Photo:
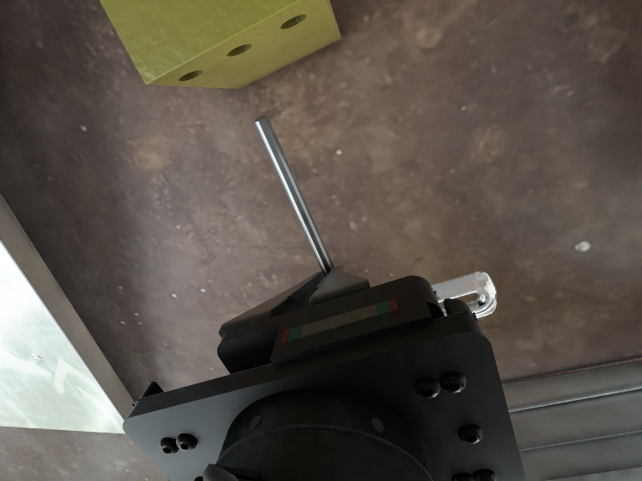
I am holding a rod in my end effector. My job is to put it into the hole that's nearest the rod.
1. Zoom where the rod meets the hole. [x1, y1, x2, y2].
[150, 0, 360, 210]
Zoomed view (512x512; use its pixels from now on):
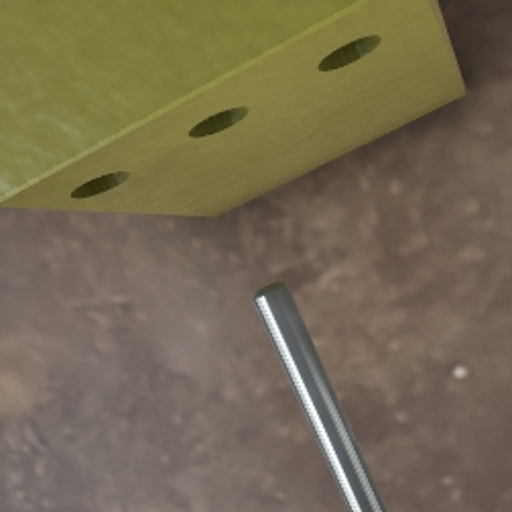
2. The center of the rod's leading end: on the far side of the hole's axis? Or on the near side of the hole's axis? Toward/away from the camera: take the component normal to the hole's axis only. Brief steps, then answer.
Leading end at (267, 286), hole at (219, 122)
Gap along the axis ≈ 26.8 mm
Pushed straight in, it lands at (200, 134)
Its miss has a component of 3.7 px to the far side
Scale that way ≈ 1.51 px/mm
Offset = 3.7 / 1.51 = 2.5 mm
So: Far side
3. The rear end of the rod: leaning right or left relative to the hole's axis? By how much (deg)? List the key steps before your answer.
Leading end at (267, 286)
30 mm back along its center line: (334, 433)
If it were straight, that would be at (332, 434)
The difference has a component of 1.9 px right
At about 4.94 px/mm, that's 1.9 / 4.94 = 0.4 mm
Its rear end leans asin(0.4 / 30) = 1° that way, so its leading end points left
So: 1 deg right
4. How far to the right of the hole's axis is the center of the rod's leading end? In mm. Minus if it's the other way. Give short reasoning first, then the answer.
Leading end at (267, 286), hole at (219, 122)
Gap along the axis ≈ 26.8 mm
Pushed straight in, it lands at (200, 134)
Its miss has a component of 21.5 px left
Scale that way ≈ 5.7 px/mm
Offset = 21.5 / 5.7 = 3.8 mm
So: -3.8
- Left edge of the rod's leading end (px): (249, 294)
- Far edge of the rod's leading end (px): (267, 287)
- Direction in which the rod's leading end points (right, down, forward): [-0.38, -0.86, -0.35]
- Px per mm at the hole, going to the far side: 1.5
